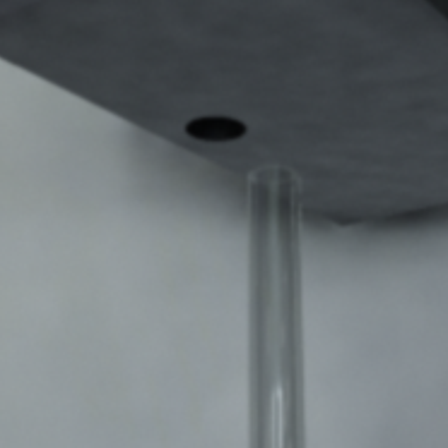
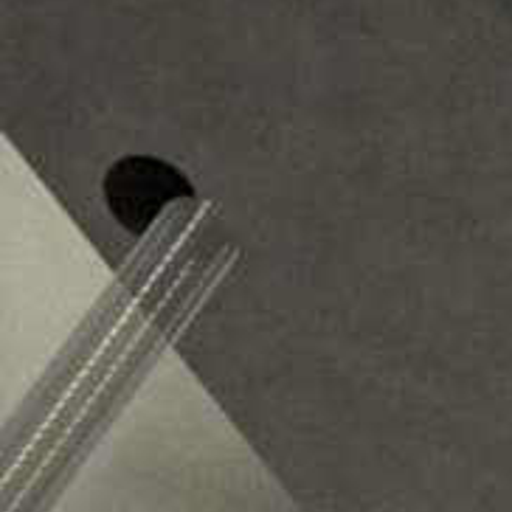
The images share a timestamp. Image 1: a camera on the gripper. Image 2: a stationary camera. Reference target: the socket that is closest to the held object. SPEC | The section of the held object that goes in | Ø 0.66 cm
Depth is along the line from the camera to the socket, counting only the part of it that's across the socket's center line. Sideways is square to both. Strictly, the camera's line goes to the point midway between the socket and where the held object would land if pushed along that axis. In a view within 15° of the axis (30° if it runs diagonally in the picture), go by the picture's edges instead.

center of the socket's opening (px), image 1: (216, 129)
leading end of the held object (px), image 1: (273, 174)
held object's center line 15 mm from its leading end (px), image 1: (274, 287)
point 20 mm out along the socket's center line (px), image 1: (212, 272)
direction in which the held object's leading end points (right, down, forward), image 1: [-0.06, -0.90, 0.43]
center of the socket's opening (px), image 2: (151, 199)
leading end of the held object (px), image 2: (199, 234)
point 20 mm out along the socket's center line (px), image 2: (45, 335)
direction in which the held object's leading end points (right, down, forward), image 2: [0.27, -0.55, 0.79]
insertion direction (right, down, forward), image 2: [0.29, -0.55, 0.79]
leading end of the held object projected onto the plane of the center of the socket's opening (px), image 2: (239, 181)
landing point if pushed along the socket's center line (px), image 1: (273, 120)

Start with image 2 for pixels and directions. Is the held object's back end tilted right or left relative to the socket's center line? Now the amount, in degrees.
1 deg right

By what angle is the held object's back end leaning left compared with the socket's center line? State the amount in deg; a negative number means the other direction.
-1

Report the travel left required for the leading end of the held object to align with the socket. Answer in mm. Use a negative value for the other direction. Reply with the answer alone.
4.5

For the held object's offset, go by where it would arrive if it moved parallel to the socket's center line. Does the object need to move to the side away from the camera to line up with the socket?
Yes

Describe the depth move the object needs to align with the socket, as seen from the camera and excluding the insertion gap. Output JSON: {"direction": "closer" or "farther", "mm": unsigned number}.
{"direction": "farther", "mm": 6.9}
